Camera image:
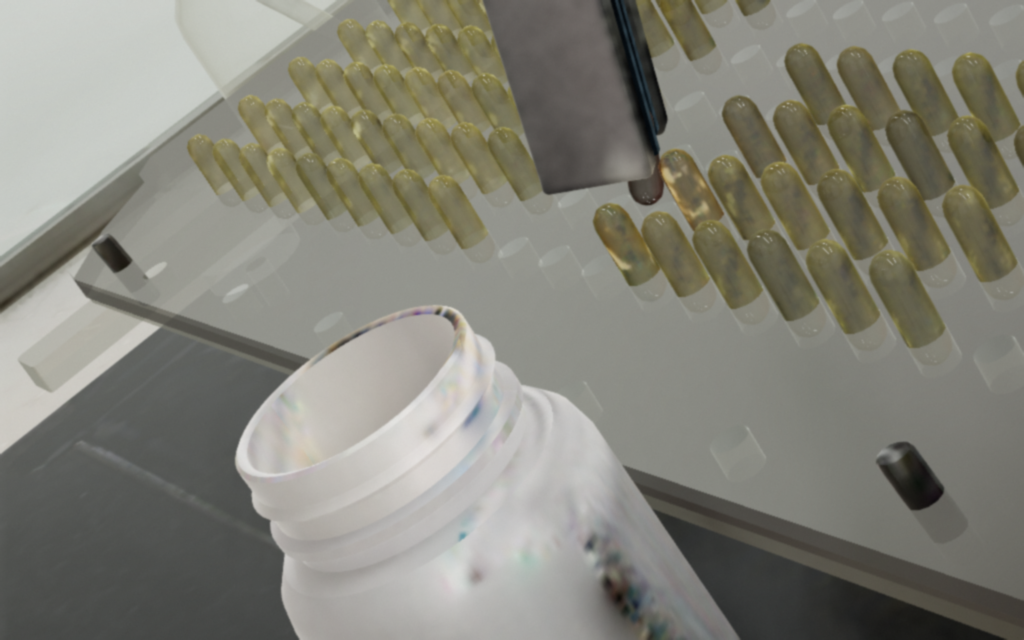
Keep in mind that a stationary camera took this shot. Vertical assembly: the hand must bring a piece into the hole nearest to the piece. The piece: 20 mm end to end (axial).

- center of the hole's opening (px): [659, 212]
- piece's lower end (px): [649, 203]
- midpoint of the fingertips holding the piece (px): [606, 153]
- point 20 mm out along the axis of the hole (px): [605, 120]
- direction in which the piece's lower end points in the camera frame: [0.18, 0.85, 0.50]
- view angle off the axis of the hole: 68°
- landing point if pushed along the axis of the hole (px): [658, 219]
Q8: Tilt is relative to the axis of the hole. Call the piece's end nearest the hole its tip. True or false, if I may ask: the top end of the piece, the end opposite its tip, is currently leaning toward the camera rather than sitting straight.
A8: True
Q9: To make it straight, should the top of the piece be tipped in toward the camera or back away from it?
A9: It should be tipped 8 degrees back away from the camera.
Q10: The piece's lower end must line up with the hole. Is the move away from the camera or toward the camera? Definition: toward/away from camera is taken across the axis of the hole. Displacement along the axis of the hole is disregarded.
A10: away
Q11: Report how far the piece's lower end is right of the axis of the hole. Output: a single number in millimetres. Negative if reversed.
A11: -0.8
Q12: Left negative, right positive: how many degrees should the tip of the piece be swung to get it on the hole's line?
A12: 18°
